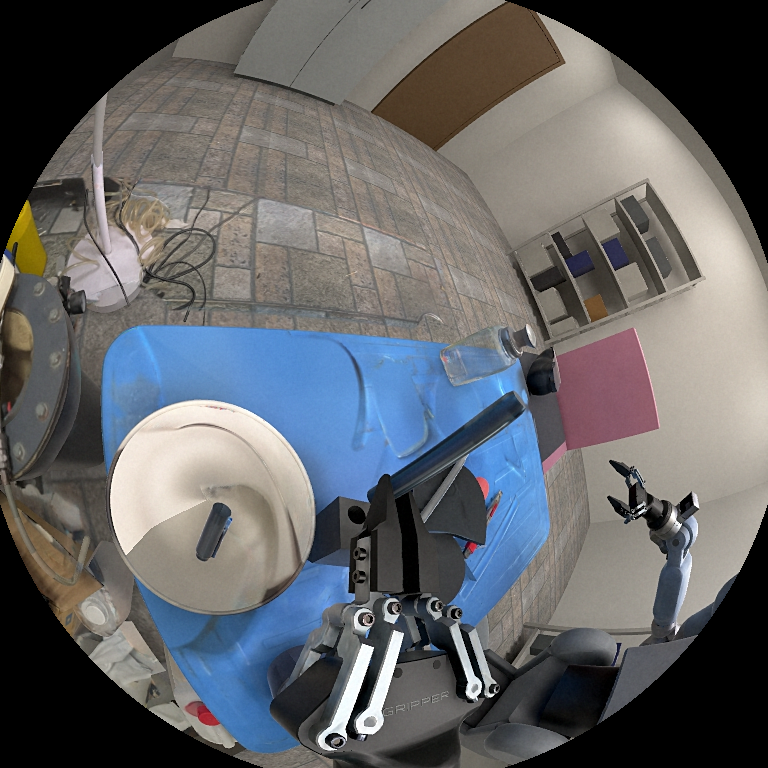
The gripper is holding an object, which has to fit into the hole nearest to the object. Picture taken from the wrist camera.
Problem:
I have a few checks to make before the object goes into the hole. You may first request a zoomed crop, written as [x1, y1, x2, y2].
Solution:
[320, 430, 440, 550]
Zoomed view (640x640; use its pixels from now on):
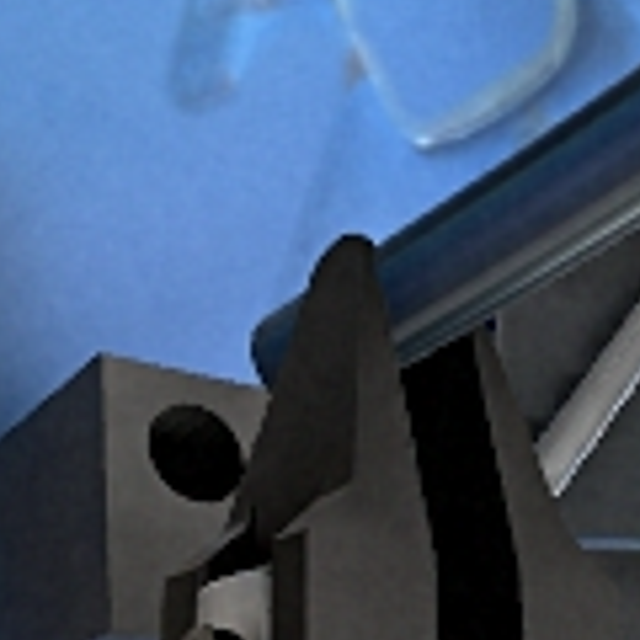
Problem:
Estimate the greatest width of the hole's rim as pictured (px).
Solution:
109 px
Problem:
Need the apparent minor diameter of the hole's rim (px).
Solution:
85 px
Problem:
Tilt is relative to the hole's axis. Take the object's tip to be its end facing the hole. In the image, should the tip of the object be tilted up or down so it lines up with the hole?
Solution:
down
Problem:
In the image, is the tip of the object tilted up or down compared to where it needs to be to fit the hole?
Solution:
up
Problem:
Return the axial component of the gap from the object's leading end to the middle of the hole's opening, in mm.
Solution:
28 mm
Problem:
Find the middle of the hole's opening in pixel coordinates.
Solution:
[196, 452]
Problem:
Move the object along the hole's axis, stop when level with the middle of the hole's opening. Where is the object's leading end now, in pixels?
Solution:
[165, 458]
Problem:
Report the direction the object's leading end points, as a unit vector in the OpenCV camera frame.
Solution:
[-0.62, 0.62, 0.48]
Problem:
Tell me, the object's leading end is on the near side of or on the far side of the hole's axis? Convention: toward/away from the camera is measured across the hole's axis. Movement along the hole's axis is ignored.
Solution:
near side
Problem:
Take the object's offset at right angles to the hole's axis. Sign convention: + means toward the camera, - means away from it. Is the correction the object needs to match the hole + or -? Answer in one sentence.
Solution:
The correction is -.
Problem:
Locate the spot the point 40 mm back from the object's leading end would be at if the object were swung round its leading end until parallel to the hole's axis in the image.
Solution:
[552, 163]
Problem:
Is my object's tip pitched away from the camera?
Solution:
No.
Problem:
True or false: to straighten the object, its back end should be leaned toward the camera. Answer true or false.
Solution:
true
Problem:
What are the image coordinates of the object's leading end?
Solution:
[297, 362]
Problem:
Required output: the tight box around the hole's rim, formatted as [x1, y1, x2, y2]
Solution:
[147, 402, 244, 503]
